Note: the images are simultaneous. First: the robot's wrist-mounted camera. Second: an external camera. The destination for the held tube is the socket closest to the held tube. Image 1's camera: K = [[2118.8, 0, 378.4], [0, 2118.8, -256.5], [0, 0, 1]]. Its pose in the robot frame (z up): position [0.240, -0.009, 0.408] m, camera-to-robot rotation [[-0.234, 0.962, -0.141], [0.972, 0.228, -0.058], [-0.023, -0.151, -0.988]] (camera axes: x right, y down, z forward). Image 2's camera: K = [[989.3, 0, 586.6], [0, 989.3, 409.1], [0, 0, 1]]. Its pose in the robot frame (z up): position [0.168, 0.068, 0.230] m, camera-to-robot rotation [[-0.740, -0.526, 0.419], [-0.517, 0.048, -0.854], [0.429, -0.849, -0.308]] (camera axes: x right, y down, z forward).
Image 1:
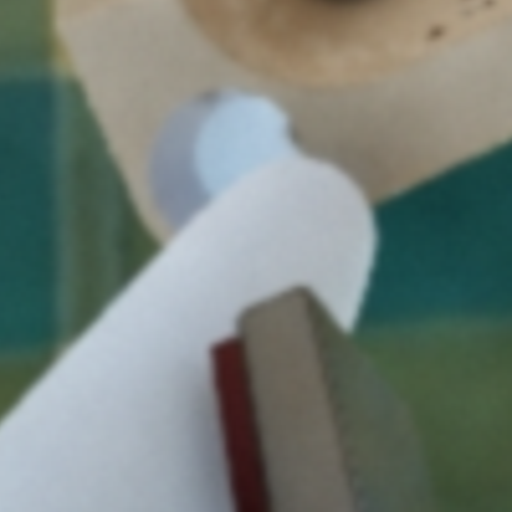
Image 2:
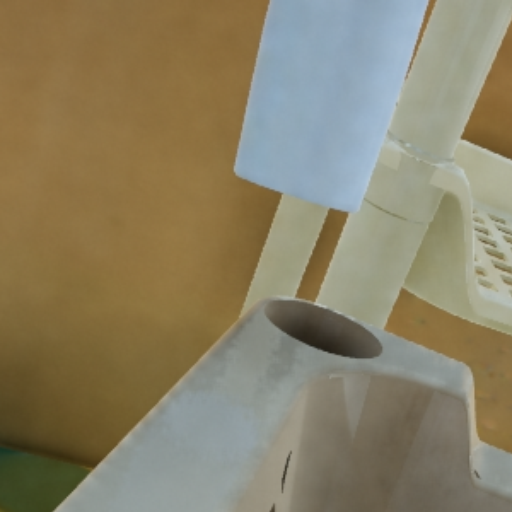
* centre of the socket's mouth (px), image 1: (226, 168)
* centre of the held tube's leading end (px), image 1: (298, 235)
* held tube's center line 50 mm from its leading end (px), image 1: (186, 400)
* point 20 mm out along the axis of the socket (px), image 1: (206, 178)
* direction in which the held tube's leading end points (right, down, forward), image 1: [0.12, -0.01, 0.99]
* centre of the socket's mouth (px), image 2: (324, 329)
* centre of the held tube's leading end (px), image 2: (296, 193)
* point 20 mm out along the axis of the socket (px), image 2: (378, 192)
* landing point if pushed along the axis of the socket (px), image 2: (252, 314)
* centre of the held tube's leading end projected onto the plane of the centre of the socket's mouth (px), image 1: (308, 222)
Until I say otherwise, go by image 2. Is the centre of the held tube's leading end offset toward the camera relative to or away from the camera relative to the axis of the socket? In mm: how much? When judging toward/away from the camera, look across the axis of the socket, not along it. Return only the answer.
toward, 4.5 mm
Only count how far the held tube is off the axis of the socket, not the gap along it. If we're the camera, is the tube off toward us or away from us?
toward us
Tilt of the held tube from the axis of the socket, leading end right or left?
right
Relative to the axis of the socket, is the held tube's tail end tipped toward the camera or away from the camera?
away
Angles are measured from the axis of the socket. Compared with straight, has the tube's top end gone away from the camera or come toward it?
Away
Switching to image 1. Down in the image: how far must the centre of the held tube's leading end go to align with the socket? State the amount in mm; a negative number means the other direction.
-5.5
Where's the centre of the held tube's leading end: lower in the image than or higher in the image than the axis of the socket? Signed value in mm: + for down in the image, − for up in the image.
5.5
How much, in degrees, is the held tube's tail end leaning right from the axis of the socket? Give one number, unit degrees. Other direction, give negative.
-5.8
